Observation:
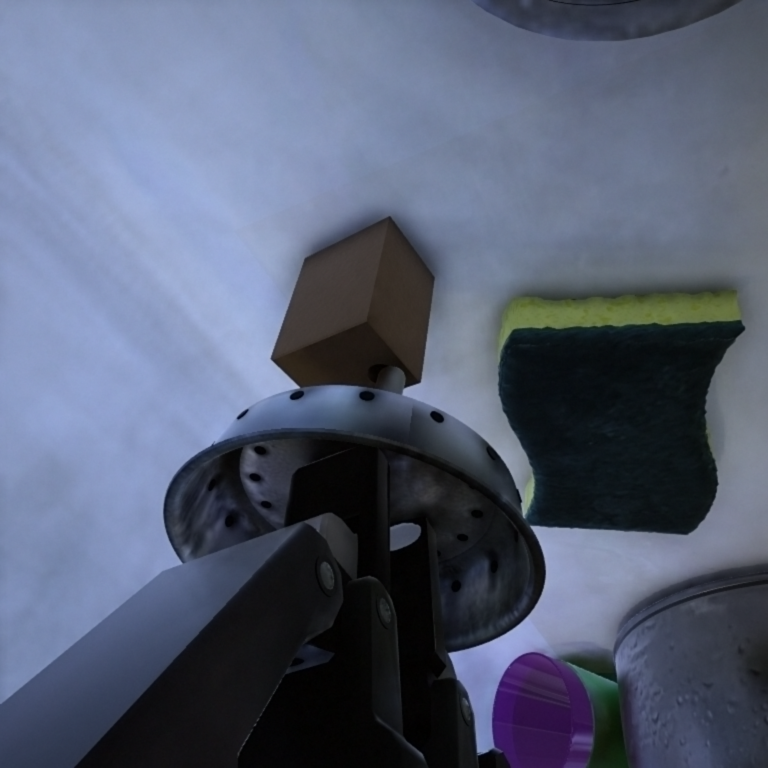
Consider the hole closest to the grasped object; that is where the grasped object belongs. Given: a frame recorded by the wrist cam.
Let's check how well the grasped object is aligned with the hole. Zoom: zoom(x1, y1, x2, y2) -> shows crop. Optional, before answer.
zoom(300, 320, 450, 470)
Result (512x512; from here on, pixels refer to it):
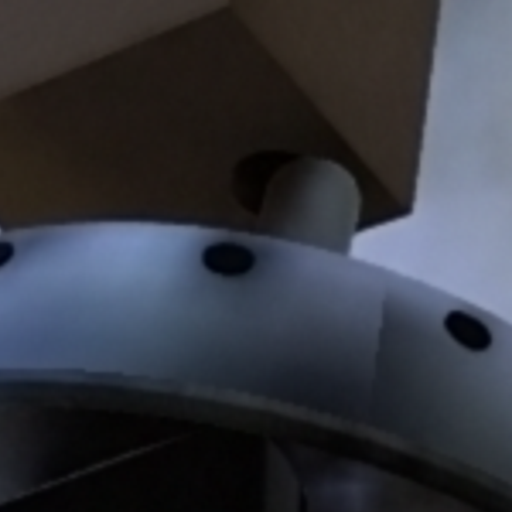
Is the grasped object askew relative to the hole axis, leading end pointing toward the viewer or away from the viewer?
away
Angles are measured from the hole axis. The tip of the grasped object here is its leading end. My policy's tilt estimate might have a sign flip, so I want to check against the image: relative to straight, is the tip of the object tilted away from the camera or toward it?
The tip is tilted away from the camera.
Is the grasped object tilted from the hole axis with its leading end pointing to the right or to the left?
right
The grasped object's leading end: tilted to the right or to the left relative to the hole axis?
right
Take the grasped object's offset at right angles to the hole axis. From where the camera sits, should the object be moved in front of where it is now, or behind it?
behind
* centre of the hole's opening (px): (280, 187)
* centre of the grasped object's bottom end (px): (315, 185)
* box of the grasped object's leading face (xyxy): [269, 150, 362, 220]
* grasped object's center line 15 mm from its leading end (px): (286, 312)
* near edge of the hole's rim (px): (286, 151)
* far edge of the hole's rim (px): (275, 221)
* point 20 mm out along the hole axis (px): (246, 374)
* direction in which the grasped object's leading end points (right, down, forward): [0.16, -0.67, 0.73]
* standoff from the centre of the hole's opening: 2.1 mm
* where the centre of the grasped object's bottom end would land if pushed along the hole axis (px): (319, 167)
